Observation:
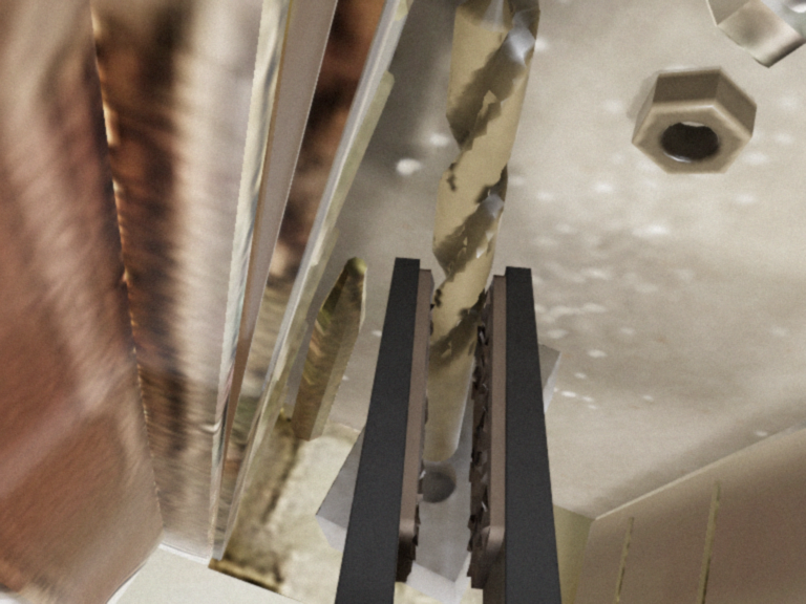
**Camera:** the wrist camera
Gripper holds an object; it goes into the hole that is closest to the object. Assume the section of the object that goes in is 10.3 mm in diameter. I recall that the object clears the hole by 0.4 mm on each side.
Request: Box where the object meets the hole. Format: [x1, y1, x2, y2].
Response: [310, 320, 520, 530]
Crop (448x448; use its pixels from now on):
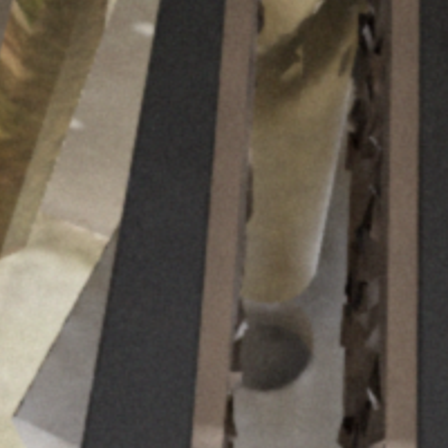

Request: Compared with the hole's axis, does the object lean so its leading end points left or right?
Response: left

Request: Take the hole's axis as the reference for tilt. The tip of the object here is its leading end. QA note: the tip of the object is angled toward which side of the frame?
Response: Left

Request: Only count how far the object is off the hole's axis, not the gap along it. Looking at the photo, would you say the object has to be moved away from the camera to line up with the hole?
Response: No

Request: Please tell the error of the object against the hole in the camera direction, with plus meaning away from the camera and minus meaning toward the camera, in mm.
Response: +6.7 mm

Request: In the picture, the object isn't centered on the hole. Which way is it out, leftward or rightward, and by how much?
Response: Rightward, 1.3 mm

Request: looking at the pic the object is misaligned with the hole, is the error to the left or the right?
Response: to the right

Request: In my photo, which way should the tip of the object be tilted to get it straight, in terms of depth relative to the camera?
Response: Away from the camera

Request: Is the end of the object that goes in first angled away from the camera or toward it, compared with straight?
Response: toward
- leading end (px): [267, 262]
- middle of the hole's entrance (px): [262, 340]
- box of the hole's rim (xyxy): [211, 291, 314, 390]
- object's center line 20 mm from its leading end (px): [281, 168]
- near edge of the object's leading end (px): [272, 307]
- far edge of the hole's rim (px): [258, 291]
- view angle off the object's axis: 27.4°
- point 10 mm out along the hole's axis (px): [259, 309]
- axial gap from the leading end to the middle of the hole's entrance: 5.4 mm
